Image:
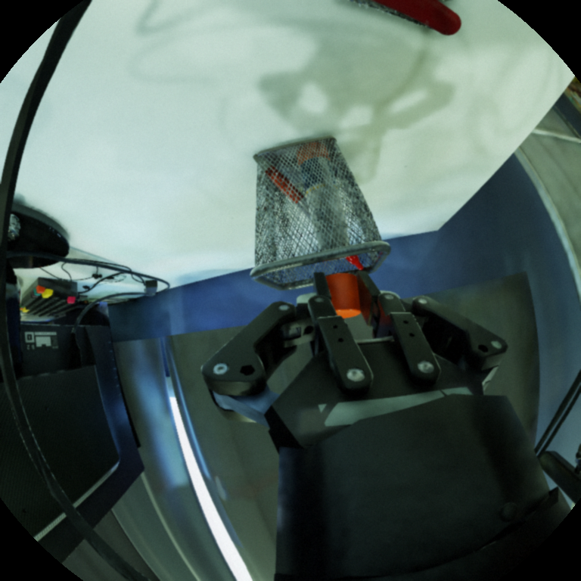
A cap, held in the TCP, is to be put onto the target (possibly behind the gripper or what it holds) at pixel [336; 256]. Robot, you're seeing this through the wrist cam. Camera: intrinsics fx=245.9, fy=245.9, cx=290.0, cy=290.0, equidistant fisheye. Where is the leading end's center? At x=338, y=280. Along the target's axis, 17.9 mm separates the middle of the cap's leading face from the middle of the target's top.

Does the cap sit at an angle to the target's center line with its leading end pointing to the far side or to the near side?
Far side
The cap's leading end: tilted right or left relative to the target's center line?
Right
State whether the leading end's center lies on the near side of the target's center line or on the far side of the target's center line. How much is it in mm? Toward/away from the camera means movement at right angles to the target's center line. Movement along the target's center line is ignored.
Can't tell exactly from this view: somewhere between 15 mm to the near side and 0 mm. A closer look or another angle would help.
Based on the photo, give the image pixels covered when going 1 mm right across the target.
1.3
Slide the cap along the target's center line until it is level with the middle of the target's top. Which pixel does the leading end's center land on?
x=333, y=256
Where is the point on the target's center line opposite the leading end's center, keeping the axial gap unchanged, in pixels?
x=341, y=280
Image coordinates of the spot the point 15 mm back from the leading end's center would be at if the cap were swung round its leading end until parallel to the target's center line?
x=342, y=300
